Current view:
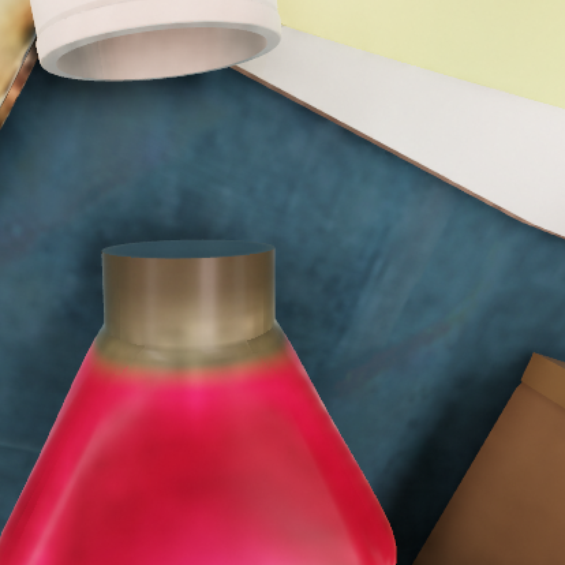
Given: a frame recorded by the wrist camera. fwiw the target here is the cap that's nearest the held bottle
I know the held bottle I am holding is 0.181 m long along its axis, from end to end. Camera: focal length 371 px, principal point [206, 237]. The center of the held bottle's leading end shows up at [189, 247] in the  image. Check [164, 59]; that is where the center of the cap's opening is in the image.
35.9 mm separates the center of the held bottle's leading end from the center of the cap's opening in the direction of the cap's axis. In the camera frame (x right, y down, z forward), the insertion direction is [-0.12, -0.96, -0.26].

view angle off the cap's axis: 78.9 degrees
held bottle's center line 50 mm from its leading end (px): [193, 474]
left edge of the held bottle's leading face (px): [103, 248]
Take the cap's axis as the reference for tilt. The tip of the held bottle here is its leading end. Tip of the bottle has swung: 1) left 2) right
2
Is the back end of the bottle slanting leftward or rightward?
It slants leftward.
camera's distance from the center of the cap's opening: 7.5 cm
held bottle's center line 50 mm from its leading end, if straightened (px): [215, 443]
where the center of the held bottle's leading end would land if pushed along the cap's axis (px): [164, 59]
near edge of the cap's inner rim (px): [160, 29]
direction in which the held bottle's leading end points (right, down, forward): [-0.01, -1.00, -0.08]
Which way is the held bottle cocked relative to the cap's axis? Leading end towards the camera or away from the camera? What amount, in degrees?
away, 10.1 degrees
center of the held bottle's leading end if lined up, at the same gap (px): [189, 247]
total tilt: 12.0 degrees
